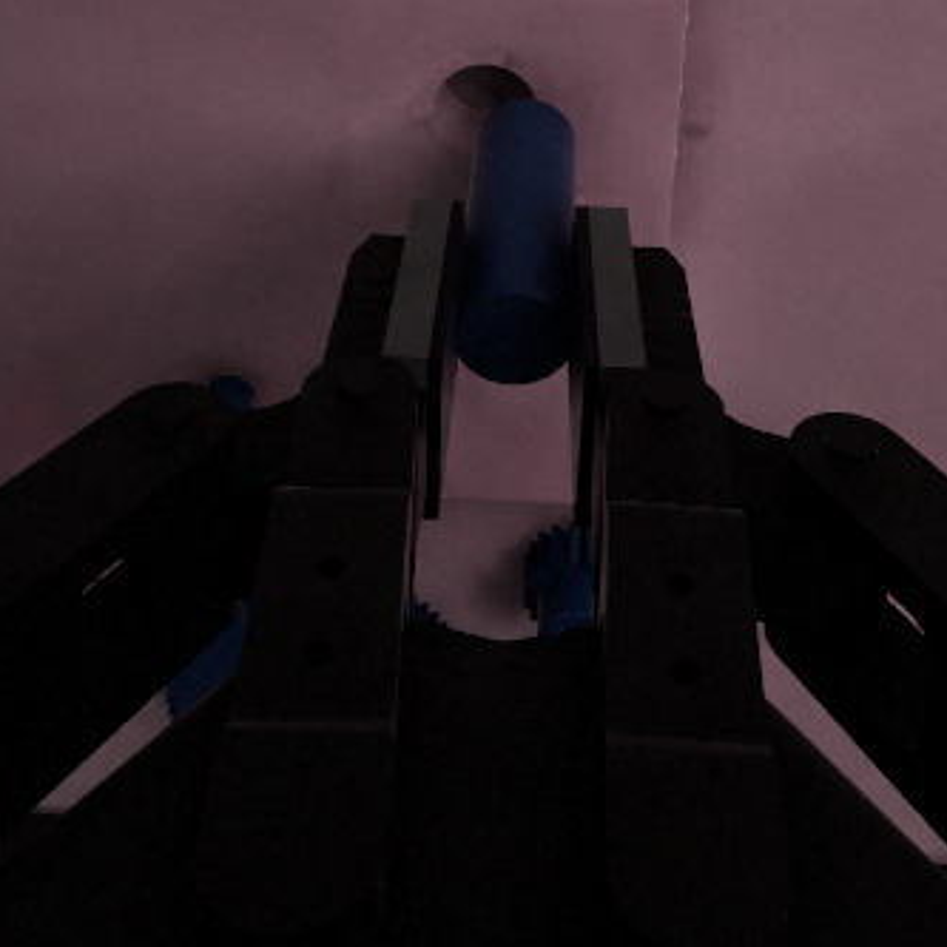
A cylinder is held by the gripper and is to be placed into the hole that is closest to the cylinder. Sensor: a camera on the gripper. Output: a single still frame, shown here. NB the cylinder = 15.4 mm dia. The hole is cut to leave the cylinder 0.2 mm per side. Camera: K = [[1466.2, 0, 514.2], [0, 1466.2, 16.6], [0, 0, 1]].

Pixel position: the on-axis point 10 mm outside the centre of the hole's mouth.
(481, 144)

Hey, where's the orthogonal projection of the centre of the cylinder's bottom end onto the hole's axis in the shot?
(483, 128)

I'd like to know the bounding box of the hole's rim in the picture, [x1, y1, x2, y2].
[434, 66, 536, 155]

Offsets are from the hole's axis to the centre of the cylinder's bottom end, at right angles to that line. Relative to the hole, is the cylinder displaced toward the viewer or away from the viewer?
Away from the viewer

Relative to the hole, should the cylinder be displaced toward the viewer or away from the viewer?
Toward the viewer

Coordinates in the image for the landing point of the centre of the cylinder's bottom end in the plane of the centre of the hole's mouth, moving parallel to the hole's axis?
(527, 123)

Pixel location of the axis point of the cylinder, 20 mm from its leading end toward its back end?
(521, 211)

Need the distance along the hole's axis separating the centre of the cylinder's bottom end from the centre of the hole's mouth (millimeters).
5

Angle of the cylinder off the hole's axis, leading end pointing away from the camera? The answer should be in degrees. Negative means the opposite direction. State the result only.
0

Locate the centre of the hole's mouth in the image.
(485, 111)
